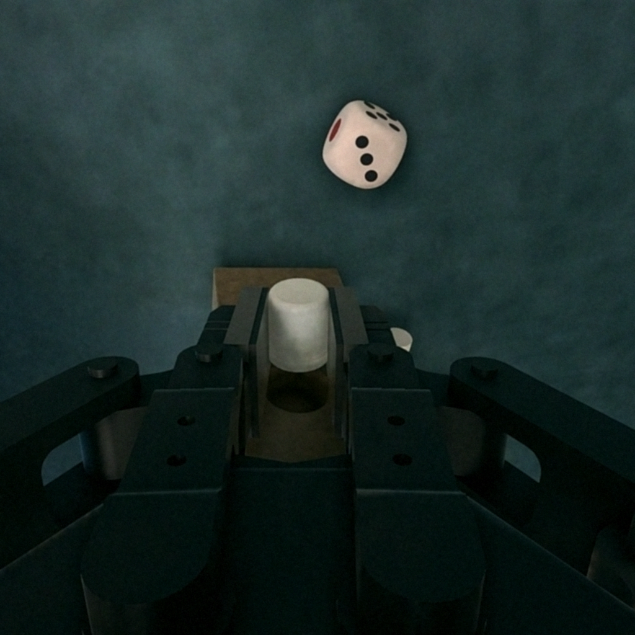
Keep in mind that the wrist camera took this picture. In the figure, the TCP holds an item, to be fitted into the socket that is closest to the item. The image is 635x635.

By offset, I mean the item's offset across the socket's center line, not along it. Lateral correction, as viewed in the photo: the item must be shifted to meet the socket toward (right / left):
Right
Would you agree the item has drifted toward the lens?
No
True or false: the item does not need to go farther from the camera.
True
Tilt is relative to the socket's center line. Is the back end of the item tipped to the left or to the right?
left
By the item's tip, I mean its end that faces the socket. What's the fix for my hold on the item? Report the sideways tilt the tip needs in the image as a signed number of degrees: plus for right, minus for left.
-7°
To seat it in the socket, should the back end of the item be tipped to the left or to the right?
right
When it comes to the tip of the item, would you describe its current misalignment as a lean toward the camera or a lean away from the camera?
Toward
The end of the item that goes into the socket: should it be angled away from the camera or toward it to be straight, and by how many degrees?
Away from the camera, 5°
